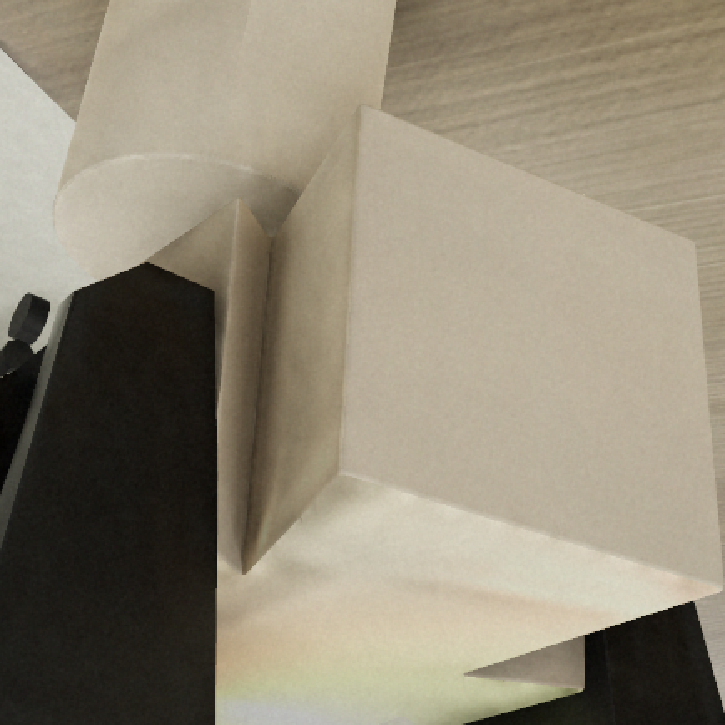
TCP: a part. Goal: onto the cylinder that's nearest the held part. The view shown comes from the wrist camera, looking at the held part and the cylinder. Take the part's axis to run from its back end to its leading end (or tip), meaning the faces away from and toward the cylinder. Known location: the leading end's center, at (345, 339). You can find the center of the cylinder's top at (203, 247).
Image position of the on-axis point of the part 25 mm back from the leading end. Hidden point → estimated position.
(330, 601)
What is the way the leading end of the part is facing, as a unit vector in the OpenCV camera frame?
[0.06, -0.85, 0.53]
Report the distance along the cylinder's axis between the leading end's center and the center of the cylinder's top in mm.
8 mm
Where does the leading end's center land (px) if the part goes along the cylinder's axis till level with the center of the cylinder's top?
(356, 263)
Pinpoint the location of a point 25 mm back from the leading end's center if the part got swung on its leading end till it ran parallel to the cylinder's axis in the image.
(306, 600)
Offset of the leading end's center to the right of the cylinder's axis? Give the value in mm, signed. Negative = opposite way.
15
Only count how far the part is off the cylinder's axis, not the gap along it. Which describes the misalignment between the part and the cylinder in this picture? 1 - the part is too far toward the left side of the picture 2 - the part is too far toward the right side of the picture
2
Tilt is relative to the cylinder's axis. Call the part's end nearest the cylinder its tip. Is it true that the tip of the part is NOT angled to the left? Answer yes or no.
no
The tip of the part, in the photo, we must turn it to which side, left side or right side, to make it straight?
right
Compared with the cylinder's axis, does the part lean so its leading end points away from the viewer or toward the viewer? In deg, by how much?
away, 1°
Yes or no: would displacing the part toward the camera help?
No
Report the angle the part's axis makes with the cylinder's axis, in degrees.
5°
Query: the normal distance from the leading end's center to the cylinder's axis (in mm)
15 mm
